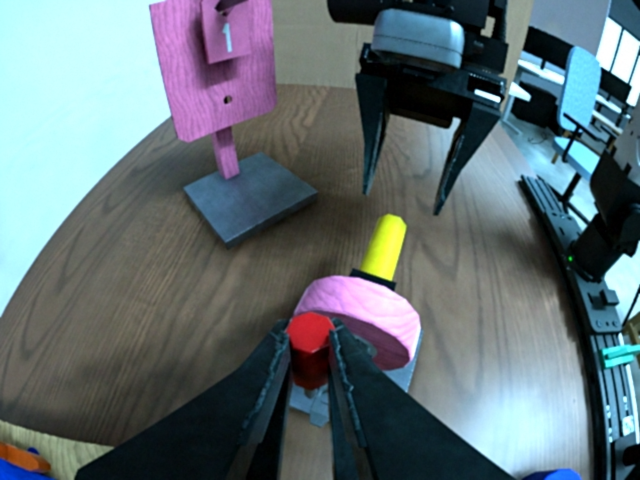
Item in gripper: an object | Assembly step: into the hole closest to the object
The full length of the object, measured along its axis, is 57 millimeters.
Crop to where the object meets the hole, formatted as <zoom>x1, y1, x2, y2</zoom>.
<zoom>250, 340, 350, 440</zoom>
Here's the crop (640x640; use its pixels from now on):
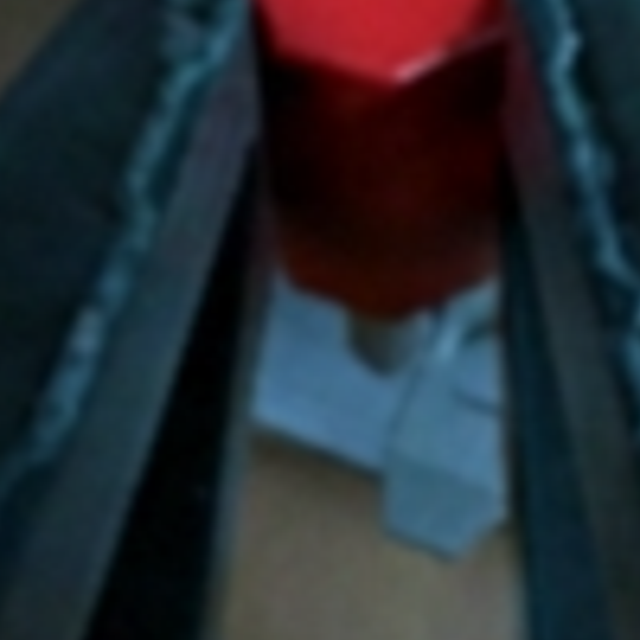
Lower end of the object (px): (385, 364)
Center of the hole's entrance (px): (499, 358)
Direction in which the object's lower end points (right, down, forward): [-0.03, 0.79, 0.61]
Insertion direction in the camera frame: [-0.02, 0.67, 0.75]

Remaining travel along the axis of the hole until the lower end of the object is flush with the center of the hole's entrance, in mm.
Hard to tell from nearly end-on: probably 6 to 21 mm. A look from the side would settle it.
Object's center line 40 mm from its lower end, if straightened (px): (378, 236)
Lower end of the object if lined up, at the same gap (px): (504, 340)
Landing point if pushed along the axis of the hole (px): (386, 380)

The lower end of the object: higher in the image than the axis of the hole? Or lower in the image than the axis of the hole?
Lower

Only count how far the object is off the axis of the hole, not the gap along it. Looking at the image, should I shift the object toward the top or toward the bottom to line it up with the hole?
Shift it toward the top of the image.

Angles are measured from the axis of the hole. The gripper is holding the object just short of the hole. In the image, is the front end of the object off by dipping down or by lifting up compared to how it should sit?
down

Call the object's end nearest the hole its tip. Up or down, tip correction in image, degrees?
Up 11°
